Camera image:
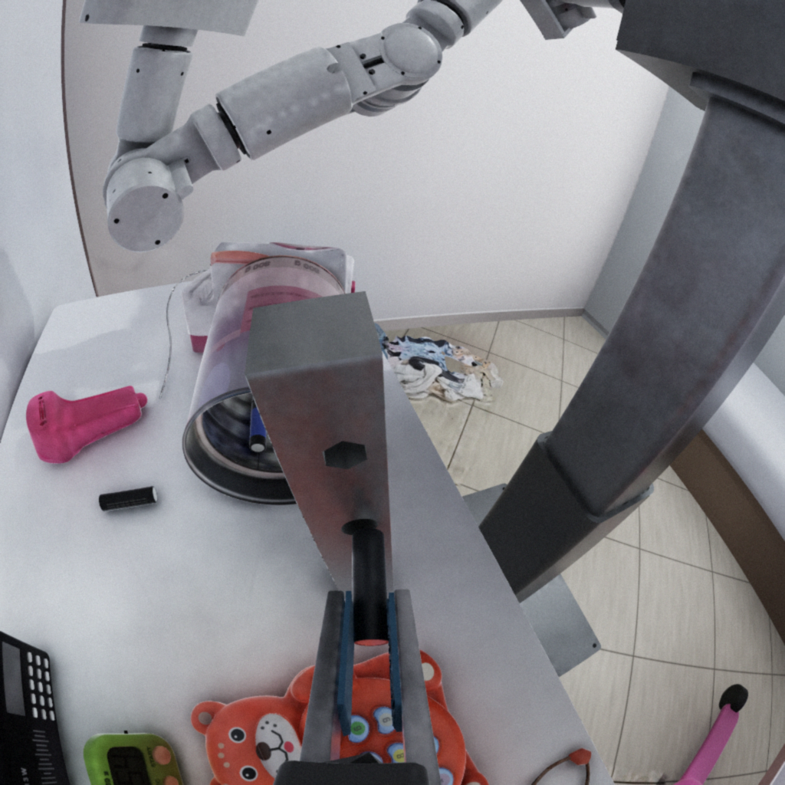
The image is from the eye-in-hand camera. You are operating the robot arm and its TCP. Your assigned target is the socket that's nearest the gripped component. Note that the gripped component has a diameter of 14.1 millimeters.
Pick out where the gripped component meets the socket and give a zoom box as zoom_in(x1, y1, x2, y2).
zoom_in(280, 480, 440, 640)
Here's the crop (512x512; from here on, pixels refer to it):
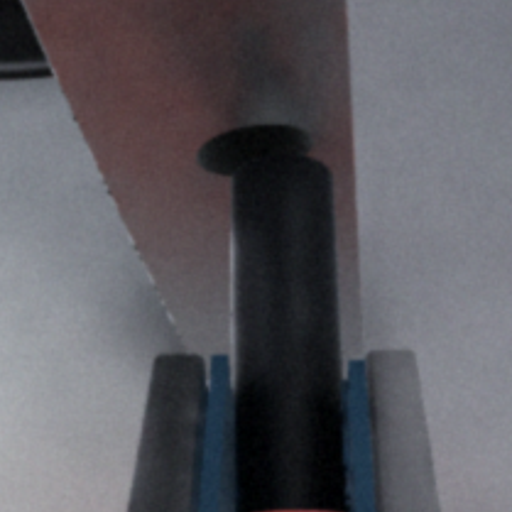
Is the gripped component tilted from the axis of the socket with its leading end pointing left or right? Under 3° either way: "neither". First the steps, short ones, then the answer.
Leading end at (281, 167)
30 mm back along its center line: (288, 369)
If it were straight, that would be at (320, 369)
The difference has a component of 31.9 px left
At about 7.83 px/mm, that's 31.9 / 7.83 = 4.1 mm
Its rear end leans asin(4.1 / 30) = 8° that way, so its leading end points right
Final answer: Right
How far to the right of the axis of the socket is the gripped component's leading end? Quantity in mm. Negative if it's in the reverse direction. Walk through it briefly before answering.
Leading end at (281, 167), socket at (254, 151)
Gap along the axis ≈ 2.9 mm
Pushed straight in, it lands at (278, 149)
Its miss has a component of 23.7 px right
Scale that way ≈ 7.15 px/mm
Offset = 23.7 / 7.15 = 3.3 mm
Final answer: +3.3
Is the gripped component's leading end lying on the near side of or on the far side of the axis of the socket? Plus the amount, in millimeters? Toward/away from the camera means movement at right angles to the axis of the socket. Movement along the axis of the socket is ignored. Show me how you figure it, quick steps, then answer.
Leading end at (281, 167), socket at (254, 151)
Gap along the axis ≈ 2.9 mm
Pushed straight in, it lands at (278, 149)
Its miss has a component of 1.9 px to the far side
Scale that way ≈ 3.0 px/mm
Offset = 1.9 / 3.0 = 0.6 mm
Final answer: Far side, 0.6 mm
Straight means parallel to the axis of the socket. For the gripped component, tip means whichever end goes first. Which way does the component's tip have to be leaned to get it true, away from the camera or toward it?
Toward
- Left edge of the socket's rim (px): (196, 160)
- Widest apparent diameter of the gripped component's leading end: 97 px
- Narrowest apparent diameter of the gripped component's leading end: 44 px
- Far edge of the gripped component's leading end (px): (285, 188)
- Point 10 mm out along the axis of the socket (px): (266, 215)
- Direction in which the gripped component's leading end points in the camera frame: [-0.06, -0.67, 0.74]
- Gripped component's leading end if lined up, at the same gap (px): (258, 169)
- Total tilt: 9°
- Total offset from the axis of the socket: 3.4 mm
